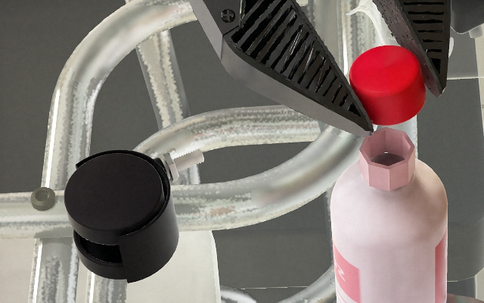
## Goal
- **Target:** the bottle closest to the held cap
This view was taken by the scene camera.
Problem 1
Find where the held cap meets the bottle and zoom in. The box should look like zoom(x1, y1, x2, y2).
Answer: zoom(314, 30, 484, 200)
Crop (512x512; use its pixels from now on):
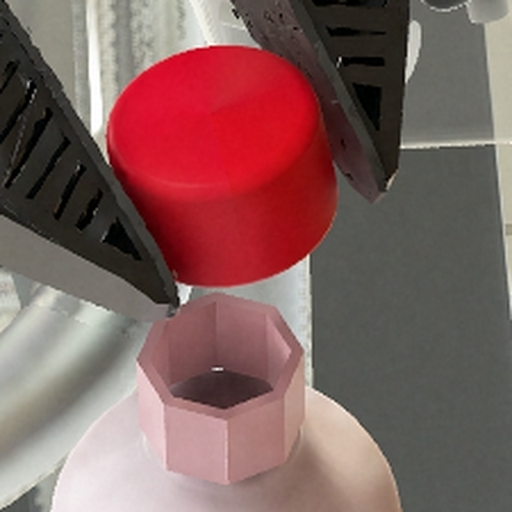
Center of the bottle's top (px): x=221, y=354
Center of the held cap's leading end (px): x=230, y=214
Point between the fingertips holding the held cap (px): x=275, y=250
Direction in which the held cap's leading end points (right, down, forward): [0.20, 0.67, 0.72]
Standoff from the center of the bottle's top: 26.0 mm
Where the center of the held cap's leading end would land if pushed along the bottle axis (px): x=236, y=367
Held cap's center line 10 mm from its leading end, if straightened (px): x=228, y=152
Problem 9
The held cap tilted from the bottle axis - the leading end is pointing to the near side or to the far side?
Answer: Near side
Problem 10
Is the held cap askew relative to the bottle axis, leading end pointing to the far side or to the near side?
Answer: Near side
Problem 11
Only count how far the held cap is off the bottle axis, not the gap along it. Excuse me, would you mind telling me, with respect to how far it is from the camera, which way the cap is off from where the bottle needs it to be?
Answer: Too near the camera
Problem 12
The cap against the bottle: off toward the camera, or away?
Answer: toward the camera
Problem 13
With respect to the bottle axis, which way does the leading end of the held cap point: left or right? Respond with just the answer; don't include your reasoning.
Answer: Right
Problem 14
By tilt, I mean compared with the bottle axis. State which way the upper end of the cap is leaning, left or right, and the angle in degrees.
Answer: Left, 7 degrees
